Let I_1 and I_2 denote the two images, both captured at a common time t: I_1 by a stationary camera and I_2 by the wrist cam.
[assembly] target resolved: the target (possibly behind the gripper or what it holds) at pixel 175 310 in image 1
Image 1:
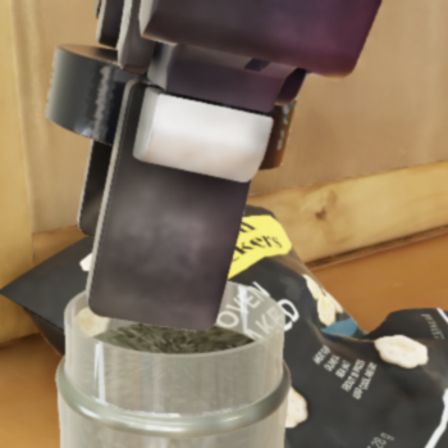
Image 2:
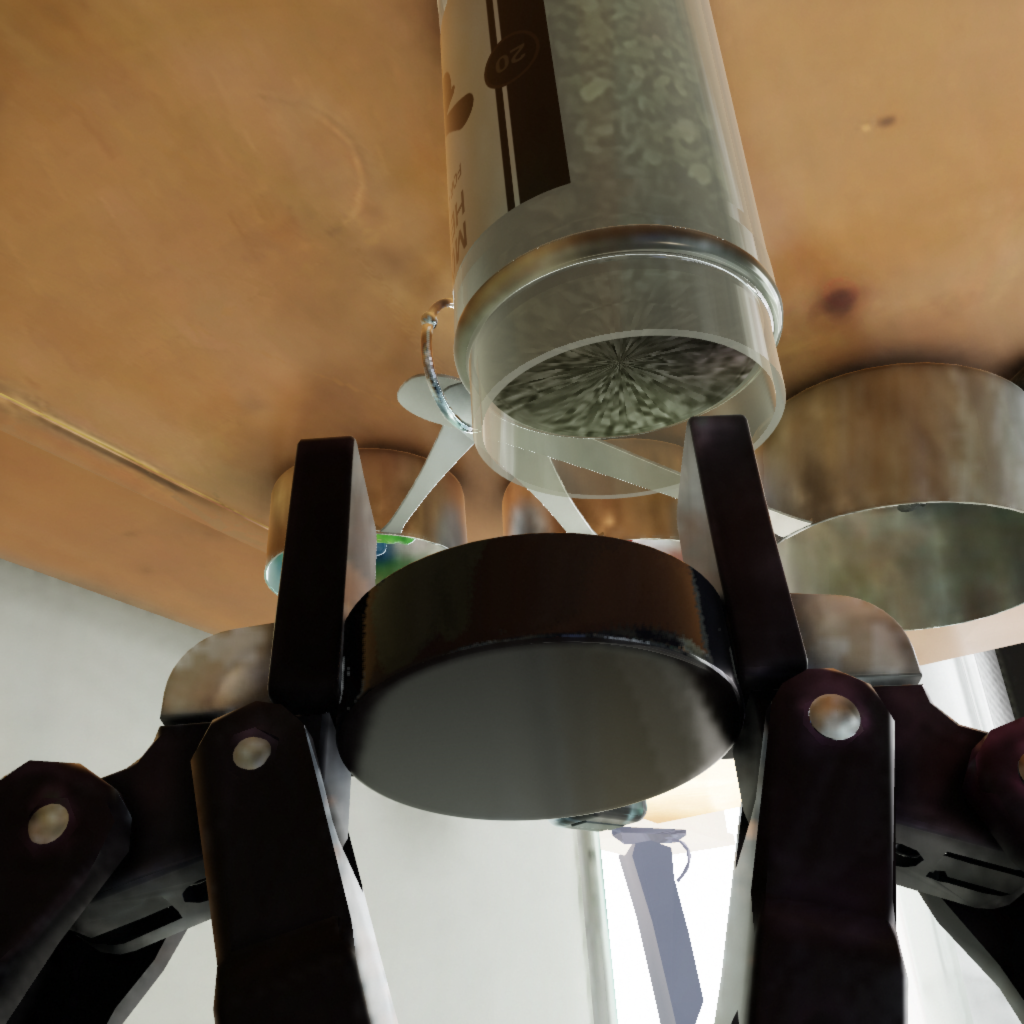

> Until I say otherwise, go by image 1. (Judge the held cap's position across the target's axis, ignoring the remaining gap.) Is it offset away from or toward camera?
Away
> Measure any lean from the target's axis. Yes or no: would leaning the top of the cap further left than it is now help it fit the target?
yes
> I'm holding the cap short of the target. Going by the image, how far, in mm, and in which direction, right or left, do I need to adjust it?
2.4 mm, right
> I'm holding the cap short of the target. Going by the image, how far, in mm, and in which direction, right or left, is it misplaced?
2.4 mm, left
